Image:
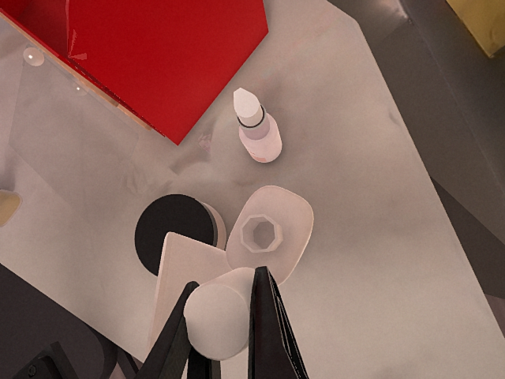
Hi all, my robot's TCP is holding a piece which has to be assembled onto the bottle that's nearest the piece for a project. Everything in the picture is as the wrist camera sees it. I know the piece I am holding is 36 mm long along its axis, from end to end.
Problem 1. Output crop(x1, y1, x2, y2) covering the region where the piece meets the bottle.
crop(140, 149, 370, 379)
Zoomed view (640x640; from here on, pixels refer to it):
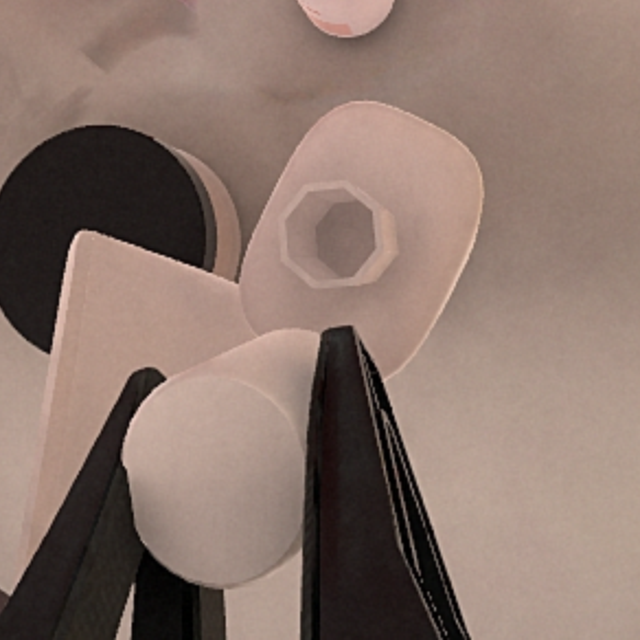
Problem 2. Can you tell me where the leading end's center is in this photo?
(294, 413)
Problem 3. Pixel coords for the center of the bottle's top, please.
(329, 234)
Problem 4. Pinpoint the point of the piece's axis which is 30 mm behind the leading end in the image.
(230, 464)
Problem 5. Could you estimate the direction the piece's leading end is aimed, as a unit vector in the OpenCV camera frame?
[0.24, 0.13, 0.96]
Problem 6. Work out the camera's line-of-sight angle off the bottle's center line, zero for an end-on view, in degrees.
9°
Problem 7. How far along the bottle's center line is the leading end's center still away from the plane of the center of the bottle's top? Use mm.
Can't tell exactly from nearly end-on: about 10 to 27 mm. A look from the side would settle it.
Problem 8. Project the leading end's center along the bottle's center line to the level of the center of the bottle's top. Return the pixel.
(316, 394)
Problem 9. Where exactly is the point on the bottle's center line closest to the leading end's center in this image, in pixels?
(310, 230)
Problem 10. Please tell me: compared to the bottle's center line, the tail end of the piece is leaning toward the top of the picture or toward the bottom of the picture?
Down
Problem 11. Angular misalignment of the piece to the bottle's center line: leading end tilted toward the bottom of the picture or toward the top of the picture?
Up
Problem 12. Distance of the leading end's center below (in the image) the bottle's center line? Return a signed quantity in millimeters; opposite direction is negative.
+28
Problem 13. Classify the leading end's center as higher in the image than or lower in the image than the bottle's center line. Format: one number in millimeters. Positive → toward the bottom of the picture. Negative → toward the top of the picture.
+28
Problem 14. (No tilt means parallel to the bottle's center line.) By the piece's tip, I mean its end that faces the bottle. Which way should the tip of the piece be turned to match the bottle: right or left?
Left
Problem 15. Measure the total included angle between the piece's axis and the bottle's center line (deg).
4°
